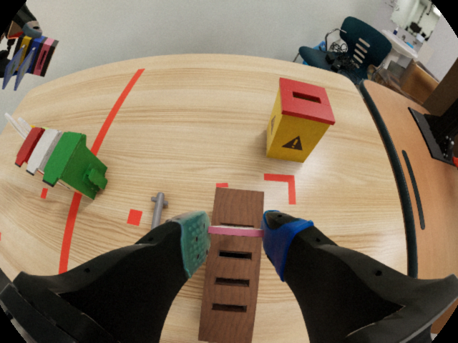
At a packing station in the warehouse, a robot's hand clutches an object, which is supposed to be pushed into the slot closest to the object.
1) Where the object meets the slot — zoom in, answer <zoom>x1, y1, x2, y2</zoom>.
<zoom>180, 160, 280, 260</zoom>
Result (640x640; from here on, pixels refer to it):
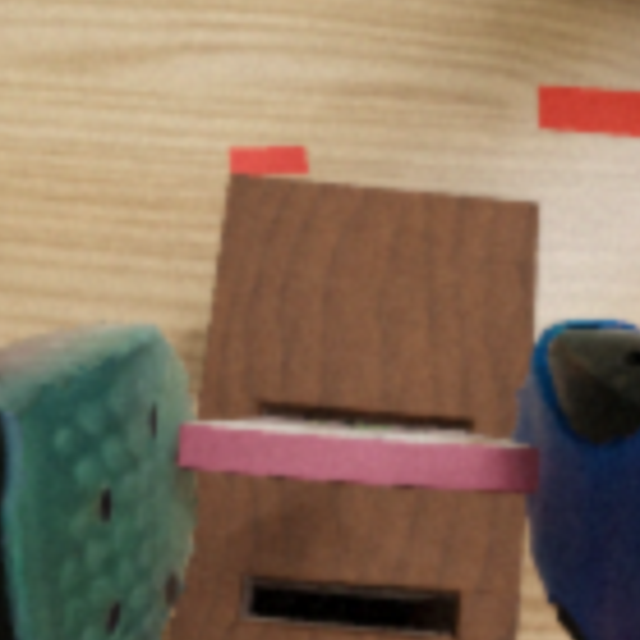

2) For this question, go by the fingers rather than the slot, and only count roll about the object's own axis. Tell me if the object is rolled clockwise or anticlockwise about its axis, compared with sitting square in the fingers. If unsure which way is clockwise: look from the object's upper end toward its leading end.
clockwise

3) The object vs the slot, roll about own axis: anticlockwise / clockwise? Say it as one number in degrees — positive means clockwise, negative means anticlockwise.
-1.0

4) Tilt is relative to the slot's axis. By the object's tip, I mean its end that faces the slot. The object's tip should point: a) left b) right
a

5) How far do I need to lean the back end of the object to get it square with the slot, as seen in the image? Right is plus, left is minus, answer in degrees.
4.3°

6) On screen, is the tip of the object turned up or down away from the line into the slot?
up

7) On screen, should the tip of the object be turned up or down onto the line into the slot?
down
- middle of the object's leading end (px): (363, 435)
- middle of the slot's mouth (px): (364, 435)
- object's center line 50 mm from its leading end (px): (360, 448)
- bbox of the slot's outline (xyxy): [255, 402, 471, 467]
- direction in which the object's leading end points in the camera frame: [0.05, 0.28, 0.96]

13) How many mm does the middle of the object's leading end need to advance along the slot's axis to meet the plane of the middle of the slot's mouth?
Unclear from nearly end-on: about 0 to 11 mm. A look from the side would settle it.
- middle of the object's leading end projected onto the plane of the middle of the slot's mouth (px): (362, 437)
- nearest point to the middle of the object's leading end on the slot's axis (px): (365, 433)
